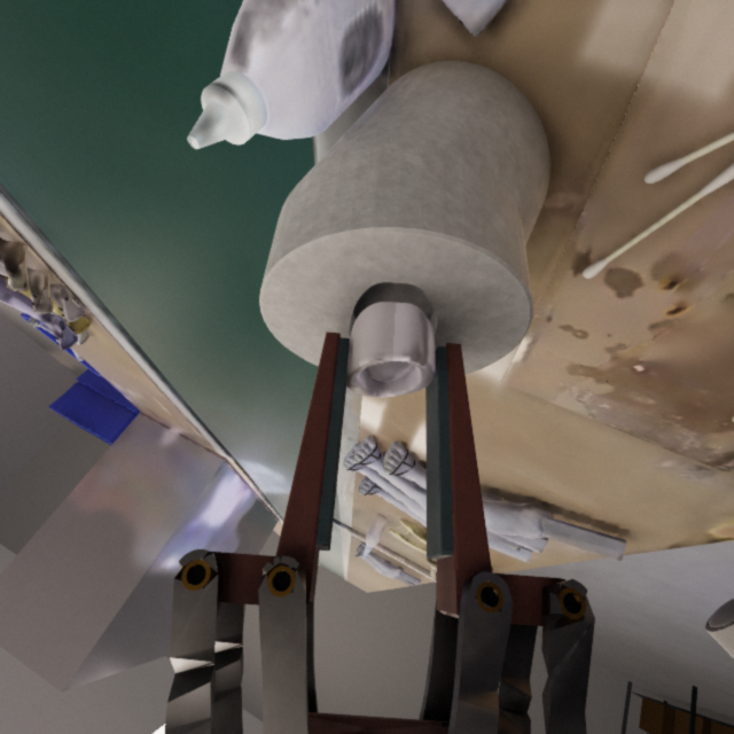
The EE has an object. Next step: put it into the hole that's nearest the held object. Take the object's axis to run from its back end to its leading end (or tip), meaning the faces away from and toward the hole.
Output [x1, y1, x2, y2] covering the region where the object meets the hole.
[280, 280, 440, 440]
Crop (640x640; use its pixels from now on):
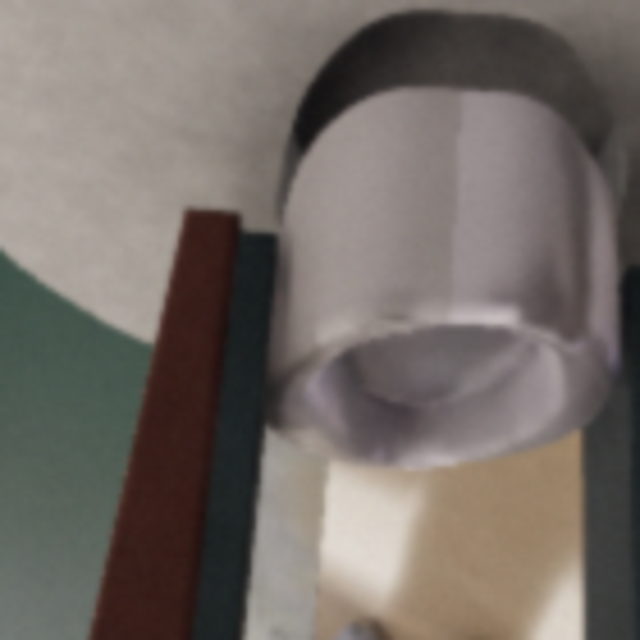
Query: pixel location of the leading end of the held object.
[443, 231]
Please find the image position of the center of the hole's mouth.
[447, 194]
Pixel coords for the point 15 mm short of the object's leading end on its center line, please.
[434, 399]
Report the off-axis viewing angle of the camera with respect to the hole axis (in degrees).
57.4°
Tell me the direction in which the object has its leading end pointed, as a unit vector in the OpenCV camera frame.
[0.07, -0.93, 0.36]
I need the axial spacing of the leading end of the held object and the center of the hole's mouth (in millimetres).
4 mm
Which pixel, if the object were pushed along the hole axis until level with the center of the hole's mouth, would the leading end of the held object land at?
[446, 193]
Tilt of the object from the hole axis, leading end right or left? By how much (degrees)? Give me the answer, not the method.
left, 0.6°
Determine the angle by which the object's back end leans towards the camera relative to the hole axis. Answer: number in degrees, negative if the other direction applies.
-5.9
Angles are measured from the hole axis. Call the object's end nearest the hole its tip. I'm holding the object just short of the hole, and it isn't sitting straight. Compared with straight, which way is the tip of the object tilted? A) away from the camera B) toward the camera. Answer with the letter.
B
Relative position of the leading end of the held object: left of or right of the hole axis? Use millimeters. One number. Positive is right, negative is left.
0
